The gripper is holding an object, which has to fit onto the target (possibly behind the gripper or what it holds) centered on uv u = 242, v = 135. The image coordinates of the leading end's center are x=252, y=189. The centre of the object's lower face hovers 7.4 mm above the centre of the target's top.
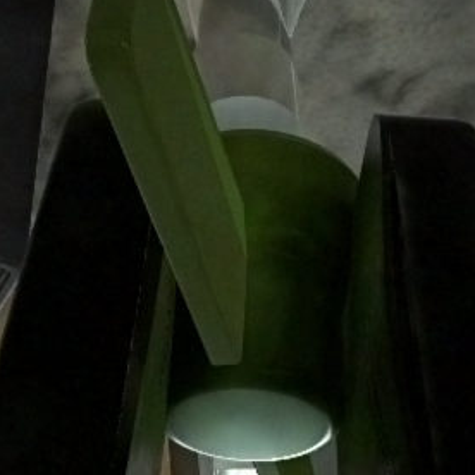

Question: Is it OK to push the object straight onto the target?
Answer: No. Tilt the object's tail end 4° right and 2° to the far side, pivoting on its leading end. Move the object 0.7 mm left and 2.0 mm to the far side. Then slide it straight on.
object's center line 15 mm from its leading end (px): x=245, y=354
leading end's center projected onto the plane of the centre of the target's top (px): x=249, y=119
